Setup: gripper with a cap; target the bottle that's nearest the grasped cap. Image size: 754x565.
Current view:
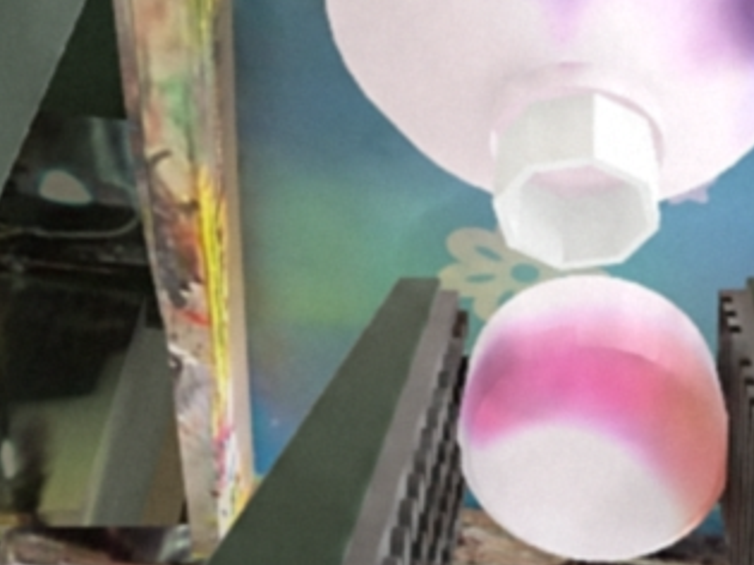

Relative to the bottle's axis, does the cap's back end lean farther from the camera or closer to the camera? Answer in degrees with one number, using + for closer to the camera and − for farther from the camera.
+30

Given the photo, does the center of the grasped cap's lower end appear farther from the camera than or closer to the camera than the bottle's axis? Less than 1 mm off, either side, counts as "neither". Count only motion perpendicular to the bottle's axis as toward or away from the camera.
closer
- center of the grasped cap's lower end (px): [592, 387]
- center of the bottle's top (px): [576, 216]
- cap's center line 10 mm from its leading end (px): [593, 429]
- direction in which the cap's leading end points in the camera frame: [0.03, -0.33, 0.94]
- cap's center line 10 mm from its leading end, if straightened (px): [591, 466]
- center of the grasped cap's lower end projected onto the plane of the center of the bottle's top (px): [595, 168]
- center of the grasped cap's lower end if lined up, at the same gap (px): [570, 432]
